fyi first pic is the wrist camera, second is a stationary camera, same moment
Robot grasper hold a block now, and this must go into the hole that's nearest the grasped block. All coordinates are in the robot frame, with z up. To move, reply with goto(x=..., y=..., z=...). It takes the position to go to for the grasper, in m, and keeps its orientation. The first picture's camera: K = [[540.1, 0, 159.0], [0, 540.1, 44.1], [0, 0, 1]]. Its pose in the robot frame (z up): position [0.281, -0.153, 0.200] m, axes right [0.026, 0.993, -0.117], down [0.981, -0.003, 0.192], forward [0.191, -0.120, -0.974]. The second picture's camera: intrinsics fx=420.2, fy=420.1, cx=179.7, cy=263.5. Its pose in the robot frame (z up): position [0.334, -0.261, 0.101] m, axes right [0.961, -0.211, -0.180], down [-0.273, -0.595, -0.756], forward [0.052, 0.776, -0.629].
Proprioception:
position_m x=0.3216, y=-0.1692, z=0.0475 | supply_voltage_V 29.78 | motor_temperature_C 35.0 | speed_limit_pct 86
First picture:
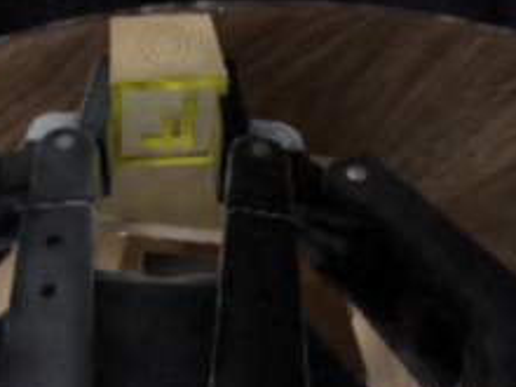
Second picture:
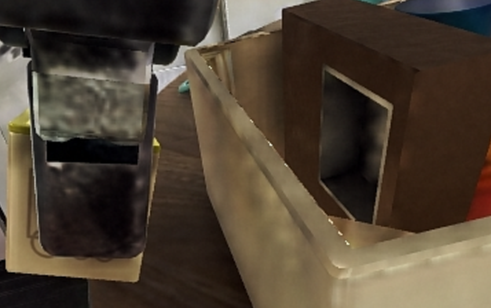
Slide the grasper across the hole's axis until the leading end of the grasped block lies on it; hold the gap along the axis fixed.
goto(x=0.3221, y=-0.1603, z=0.0419)
